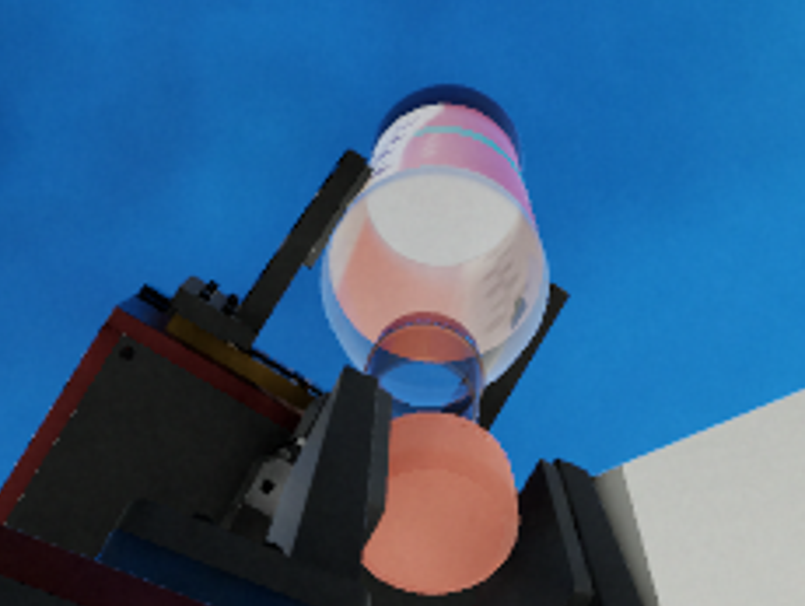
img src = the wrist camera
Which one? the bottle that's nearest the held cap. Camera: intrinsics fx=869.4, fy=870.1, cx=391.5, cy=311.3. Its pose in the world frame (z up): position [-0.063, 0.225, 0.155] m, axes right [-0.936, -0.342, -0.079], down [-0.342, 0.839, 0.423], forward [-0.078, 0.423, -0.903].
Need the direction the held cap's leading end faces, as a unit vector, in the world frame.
[0.01, 0.04, -1.00]

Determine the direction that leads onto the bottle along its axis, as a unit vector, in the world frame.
[0.00, 0.00, -1.00]

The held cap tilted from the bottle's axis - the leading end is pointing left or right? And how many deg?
Left, 1°

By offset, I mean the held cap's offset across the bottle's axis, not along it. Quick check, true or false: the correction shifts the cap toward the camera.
False

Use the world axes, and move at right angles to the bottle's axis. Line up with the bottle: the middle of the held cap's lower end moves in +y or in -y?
+y

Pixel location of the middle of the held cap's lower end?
(431,479)

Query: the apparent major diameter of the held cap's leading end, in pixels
160 px

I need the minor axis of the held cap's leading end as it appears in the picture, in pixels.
134 px

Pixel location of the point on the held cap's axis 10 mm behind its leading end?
(430,512)

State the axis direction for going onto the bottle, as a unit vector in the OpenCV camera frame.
[0.08, -0.42, 0.90]

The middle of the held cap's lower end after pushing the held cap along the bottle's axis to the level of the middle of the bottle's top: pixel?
(437,389)
